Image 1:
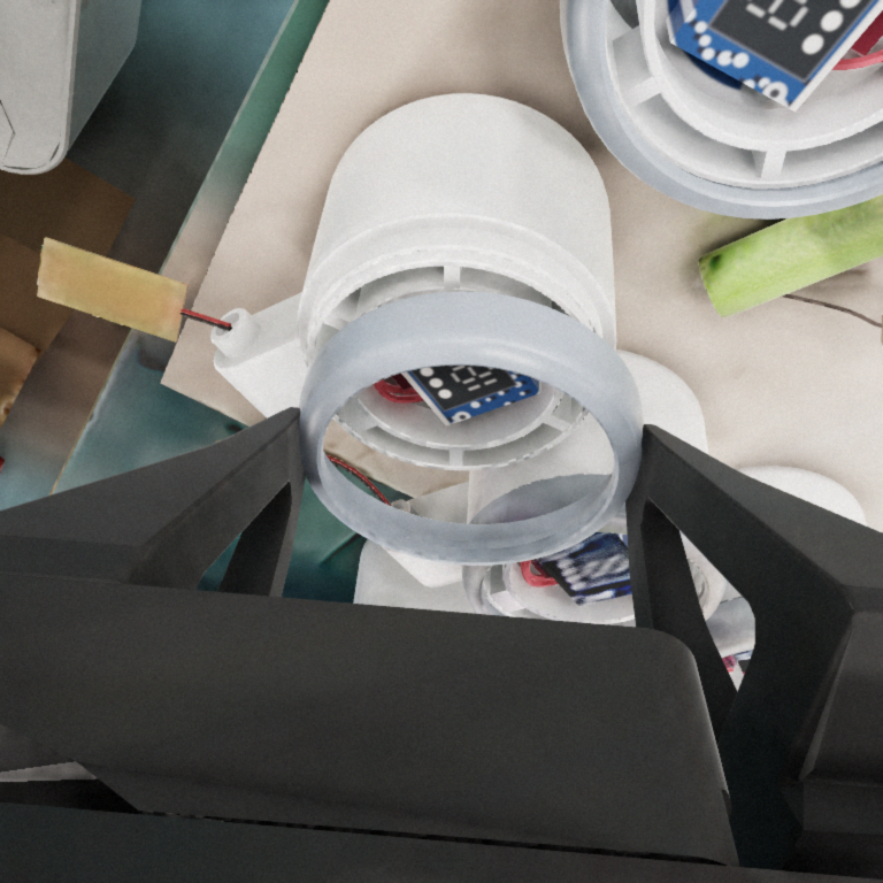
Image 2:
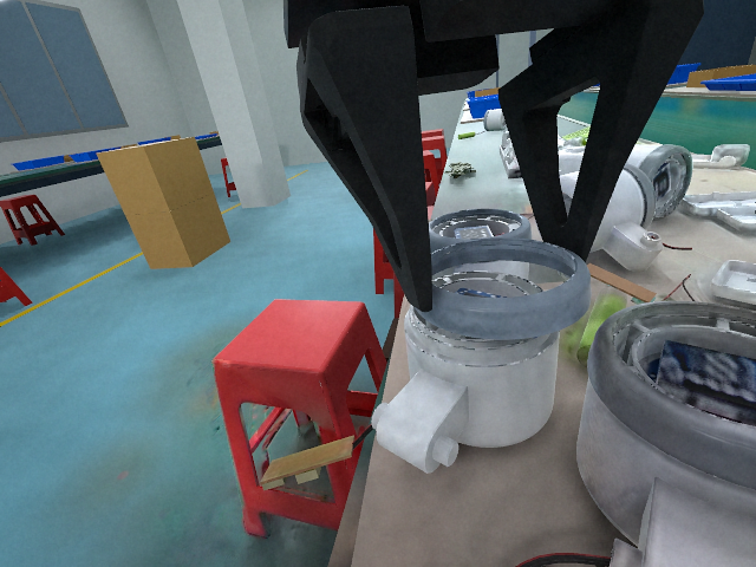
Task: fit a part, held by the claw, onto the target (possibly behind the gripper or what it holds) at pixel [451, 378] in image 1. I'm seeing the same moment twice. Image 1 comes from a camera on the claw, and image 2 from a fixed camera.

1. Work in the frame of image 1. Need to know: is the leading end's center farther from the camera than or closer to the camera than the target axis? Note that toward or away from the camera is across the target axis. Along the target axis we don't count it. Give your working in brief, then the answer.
Image 1: leading end at [469, 425], target at [451, 378]
Image 2: leading end at [495, 291], target at [477, 300]
Let g be the gap along the axis, d the offset away from image 1's camera, and s the offset to the right in image 1
s ≈ 3.8 mm
In image 1 it looks 7.9 mm out along the axis: 0.71 g + 0.71 d - 0.01 s = 7.9
In image 2 it looks 3.0 mm out along the axis: 0.86 g - 0.44 d + 0.26 s = 3.0
Solving: g = 5.3 mm, d = 5.8 mm
So: farther

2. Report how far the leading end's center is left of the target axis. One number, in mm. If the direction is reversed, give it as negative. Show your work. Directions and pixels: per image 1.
Leading end at [469, 425], target at [451, 378]
Gap along the axis ≈ 5.3 mm
Pushed straight on, it lands at [471, 403]
Its miss has a component of 21.4 px right
Scale that way ≈ 5.61 px/mm
Offset = 21.4 / 5.61 = 3.8 mm
So: -3.8

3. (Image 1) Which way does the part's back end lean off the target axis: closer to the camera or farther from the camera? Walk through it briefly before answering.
Leading end at [469, 425]
10 mm back along its center line: [466, 468]
If it were straight, that would be at [466, 469]
The difference has a component of 1.0 px closer to the camera
At about 3.74 px/mm, that's 1.0 / 3.74 = 0.3 mm
Its back end leans asin(0.3 / 10) = 2° that way, so its leading end points farther from the camera
So: closer

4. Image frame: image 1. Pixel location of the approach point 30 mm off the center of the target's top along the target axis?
[439, 516]

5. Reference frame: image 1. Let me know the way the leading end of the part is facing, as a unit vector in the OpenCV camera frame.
[0.07, -0.73, 0.67]

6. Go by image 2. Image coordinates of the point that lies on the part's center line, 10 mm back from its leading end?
[494, 266]

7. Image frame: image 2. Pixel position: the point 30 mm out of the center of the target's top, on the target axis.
[475, 225]

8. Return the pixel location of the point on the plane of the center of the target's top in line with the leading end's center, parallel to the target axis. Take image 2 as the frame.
[494, 304]

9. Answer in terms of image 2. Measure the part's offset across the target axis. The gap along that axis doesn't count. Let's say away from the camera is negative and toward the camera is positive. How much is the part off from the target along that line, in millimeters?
+3.0 mm

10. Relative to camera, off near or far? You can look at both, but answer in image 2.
Near

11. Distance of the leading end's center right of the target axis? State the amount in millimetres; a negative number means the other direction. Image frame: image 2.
6.4

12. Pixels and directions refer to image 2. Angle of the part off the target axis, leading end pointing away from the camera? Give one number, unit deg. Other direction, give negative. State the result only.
-1
